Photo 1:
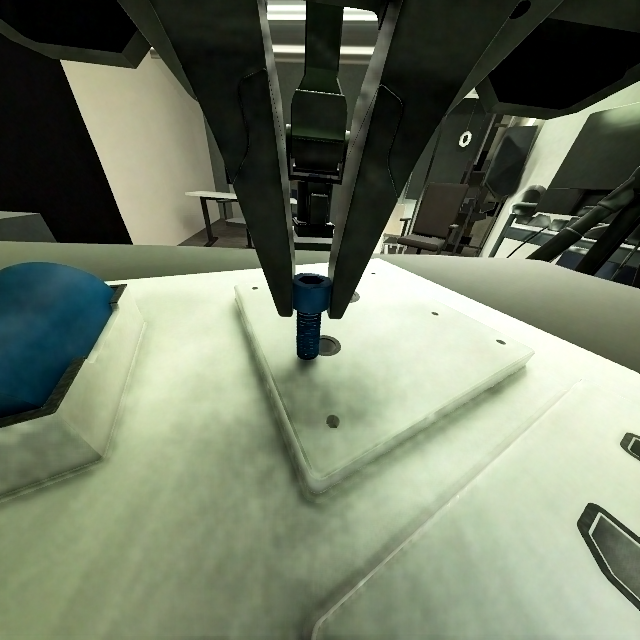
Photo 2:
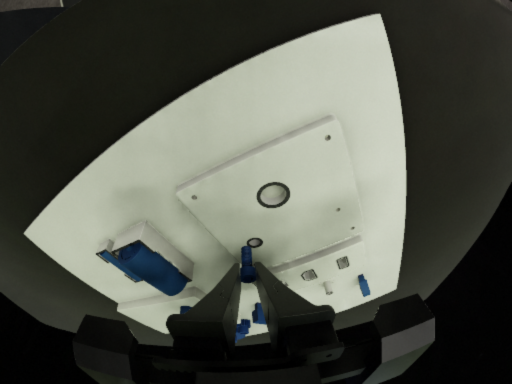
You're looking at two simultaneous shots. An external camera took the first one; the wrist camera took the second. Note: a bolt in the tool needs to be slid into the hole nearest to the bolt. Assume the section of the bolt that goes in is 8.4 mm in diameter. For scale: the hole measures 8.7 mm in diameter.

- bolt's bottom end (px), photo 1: (307, 353)
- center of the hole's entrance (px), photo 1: (324, 344)
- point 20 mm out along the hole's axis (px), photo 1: (330, 300)
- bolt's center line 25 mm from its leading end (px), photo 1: (311, 291)
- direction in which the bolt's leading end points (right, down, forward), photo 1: [-0.08, 0.85, 0.53]
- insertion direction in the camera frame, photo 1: [-0.08, 0.84, 0.54]
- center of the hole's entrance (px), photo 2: (254, 242)
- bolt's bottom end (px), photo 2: (246, 248)
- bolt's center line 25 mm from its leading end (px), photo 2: (248, 275)
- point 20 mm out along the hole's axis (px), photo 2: (256, 263)
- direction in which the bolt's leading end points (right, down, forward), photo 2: [-0.08, -0.61, 0.79]
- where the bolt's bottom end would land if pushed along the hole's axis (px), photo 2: (246, 248)
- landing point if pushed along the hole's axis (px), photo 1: (307, 354)
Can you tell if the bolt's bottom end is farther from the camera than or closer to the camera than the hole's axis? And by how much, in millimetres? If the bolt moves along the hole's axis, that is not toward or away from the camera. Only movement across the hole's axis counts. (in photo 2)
farther, 6.0 mm
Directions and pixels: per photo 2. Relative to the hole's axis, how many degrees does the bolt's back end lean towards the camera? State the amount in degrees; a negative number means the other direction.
1
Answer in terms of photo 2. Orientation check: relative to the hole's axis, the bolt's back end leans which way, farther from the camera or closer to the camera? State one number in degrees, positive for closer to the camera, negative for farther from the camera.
1
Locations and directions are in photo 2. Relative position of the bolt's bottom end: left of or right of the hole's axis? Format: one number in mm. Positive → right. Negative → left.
-7.1
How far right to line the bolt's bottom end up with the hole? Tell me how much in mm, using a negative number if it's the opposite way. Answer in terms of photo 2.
7.1
